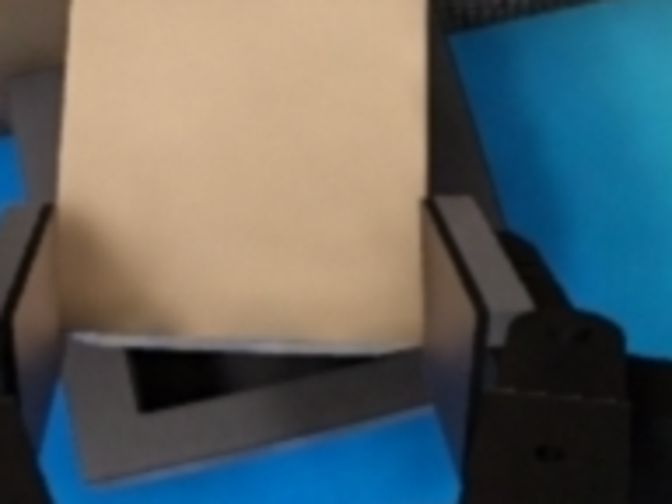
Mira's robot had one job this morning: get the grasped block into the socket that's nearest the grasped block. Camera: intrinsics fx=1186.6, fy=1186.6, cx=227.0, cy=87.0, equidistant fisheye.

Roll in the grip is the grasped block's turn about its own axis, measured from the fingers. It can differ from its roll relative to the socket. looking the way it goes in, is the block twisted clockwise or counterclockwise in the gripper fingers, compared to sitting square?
clockwise

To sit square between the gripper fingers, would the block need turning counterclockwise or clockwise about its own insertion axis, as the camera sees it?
Counterclockwise

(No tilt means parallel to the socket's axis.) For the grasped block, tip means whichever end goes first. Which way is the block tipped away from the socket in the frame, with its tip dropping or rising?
rising

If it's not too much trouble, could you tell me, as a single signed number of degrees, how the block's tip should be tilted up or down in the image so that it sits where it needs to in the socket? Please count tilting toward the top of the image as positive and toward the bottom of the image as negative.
-7°

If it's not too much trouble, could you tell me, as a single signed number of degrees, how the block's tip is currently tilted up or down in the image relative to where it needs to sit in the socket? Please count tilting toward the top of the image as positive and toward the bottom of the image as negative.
+7°

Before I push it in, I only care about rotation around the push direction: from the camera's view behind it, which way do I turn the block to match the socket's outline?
Counterclockwise

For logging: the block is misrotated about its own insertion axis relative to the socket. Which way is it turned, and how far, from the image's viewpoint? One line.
clockwise 15 degrees

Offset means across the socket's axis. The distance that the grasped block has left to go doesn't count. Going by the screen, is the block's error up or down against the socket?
The error is up on the screen.

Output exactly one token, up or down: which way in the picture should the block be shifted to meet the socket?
down

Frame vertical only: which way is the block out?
Toward the top
